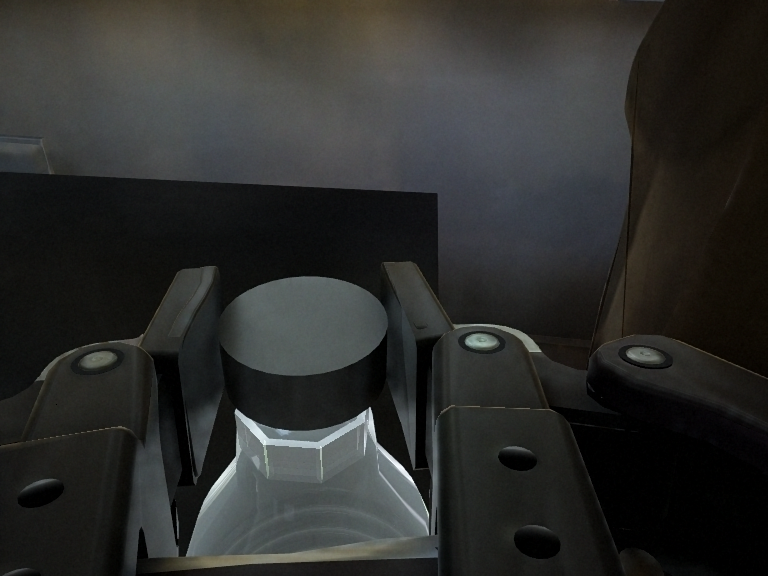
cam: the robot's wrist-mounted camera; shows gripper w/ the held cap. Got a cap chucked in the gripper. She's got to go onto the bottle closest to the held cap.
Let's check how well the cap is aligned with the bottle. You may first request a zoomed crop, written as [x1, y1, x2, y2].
[180, 260, 450, 530]
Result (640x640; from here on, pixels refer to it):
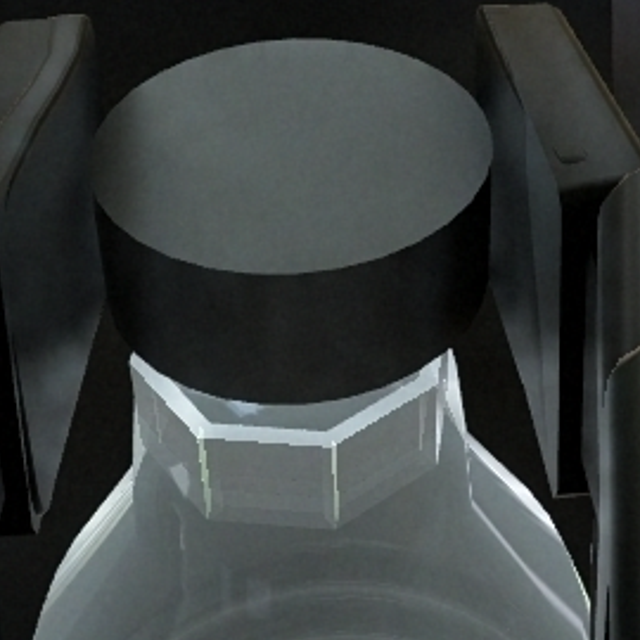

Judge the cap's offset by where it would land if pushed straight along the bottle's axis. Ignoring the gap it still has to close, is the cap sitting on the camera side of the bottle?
No

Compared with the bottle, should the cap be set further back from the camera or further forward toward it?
Further forward

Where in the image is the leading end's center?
[300, 267]

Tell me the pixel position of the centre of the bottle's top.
[294, 328]

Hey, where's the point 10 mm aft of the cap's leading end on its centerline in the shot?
[294, 164]

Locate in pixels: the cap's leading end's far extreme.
[292, 157]

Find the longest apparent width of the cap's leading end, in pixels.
381 px

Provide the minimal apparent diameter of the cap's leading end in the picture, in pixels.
245 px

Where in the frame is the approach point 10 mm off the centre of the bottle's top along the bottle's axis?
[287, 226]

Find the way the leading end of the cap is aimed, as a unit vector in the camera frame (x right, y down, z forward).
[-0.02, 0.84, 0.54]

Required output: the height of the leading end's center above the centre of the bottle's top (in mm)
1.9 mm

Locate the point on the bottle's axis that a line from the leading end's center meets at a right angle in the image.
[293, 309]

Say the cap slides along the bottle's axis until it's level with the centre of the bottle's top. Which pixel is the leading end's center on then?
[301, 285]
